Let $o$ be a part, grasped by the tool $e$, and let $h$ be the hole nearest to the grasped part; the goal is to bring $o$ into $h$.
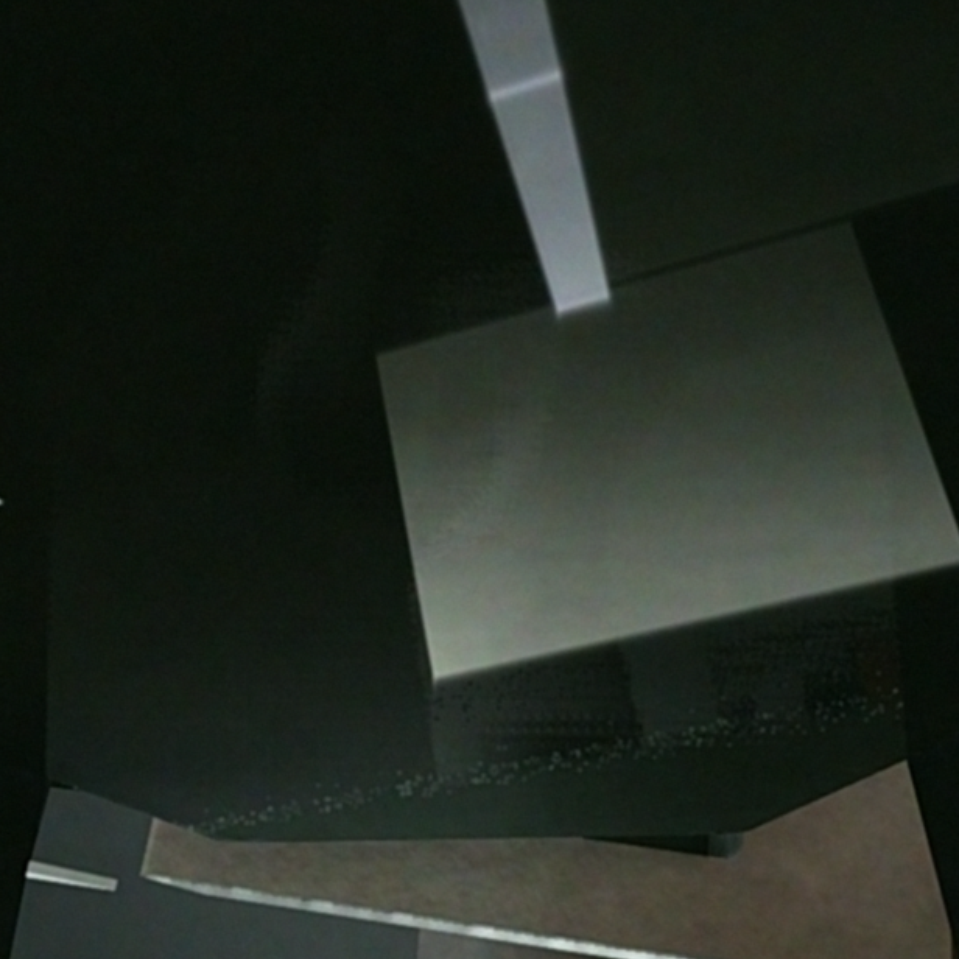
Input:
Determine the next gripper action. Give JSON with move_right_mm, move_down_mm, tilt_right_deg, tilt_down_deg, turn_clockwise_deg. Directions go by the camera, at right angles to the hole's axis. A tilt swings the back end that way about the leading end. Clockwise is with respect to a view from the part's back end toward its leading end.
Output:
{"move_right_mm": 2.4, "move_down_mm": -4.9, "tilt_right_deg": 0, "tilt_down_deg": -2, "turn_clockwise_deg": 9}
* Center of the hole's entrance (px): (497, 796)
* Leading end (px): (481, 812)
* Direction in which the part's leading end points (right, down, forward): [0.07, 0.36, 0.93]
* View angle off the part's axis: 6°
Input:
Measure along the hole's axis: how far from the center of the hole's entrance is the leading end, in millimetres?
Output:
Unclear from nearly end-on: probably 5 to 25 mm. A look from the side would settle it.
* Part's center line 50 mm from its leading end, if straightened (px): (473, 745)
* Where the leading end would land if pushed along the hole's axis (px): (483, 828)
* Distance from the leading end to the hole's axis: 5 mm
